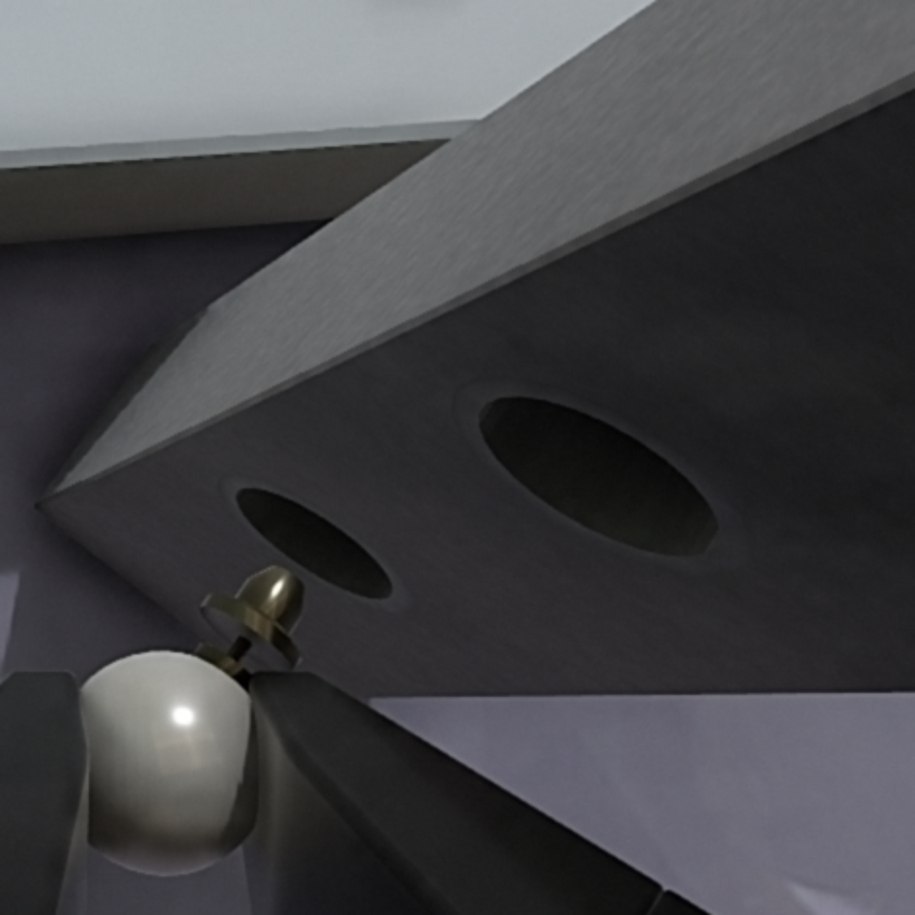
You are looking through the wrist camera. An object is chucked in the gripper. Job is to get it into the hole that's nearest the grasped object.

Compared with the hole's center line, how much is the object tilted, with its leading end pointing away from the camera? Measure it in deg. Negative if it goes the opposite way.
0

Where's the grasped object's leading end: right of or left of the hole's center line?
left

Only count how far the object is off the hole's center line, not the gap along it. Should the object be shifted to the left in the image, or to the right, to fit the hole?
It should be shifted to the right.

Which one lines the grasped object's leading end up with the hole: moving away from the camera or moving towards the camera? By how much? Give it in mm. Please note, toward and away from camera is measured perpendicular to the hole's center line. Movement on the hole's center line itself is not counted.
towards, 6.0 mm

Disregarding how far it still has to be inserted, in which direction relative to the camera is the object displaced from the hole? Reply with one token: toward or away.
away

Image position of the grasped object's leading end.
(290, 574)

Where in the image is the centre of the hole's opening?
(594, 477)

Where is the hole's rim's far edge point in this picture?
(563, 514)

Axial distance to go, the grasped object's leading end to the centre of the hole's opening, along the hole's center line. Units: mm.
13.5 mm

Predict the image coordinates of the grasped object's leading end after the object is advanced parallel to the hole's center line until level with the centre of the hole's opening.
(403, 405)

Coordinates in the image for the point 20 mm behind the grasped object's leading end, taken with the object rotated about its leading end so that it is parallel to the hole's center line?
(108, 848)
